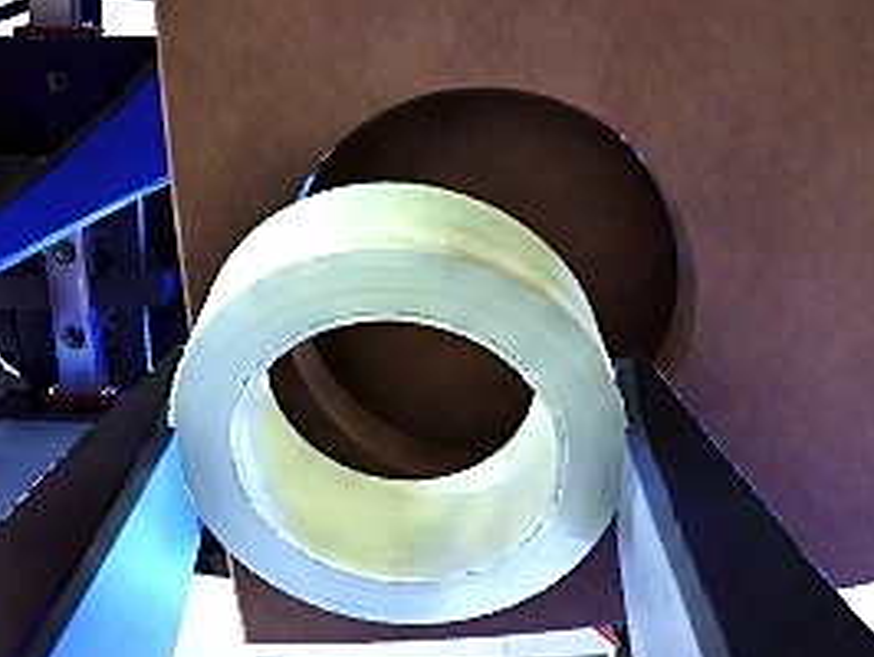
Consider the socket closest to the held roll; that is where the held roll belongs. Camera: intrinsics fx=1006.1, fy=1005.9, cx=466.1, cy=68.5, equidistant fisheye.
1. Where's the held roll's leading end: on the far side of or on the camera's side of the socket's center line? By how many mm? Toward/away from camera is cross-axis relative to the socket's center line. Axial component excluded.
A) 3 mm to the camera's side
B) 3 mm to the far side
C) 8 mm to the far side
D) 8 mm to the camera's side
C
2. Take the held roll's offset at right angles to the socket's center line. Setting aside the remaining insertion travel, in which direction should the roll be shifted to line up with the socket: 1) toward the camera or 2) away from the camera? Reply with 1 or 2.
1
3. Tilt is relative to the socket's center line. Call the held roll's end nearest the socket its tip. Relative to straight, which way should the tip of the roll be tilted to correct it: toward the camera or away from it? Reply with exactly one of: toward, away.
away
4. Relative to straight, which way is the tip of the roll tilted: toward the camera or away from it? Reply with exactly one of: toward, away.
toward
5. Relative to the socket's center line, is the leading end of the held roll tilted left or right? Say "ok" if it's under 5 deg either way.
ok
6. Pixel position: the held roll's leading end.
[401, 370]
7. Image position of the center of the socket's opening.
[488, 299]
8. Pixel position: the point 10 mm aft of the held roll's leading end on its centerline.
[397, 417]
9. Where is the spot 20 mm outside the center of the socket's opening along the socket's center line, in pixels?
[494, 356]
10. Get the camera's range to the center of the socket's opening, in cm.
11.6 cm
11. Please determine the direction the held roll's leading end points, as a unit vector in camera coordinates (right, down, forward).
[-0.02, -0.23, 0.97]
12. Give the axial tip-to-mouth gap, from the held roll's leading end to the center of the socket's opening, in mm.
4
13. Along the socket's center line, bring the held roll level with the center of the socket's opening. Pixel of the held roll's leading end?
[403, 357]
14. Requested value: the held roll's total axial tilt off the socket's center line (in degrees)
10
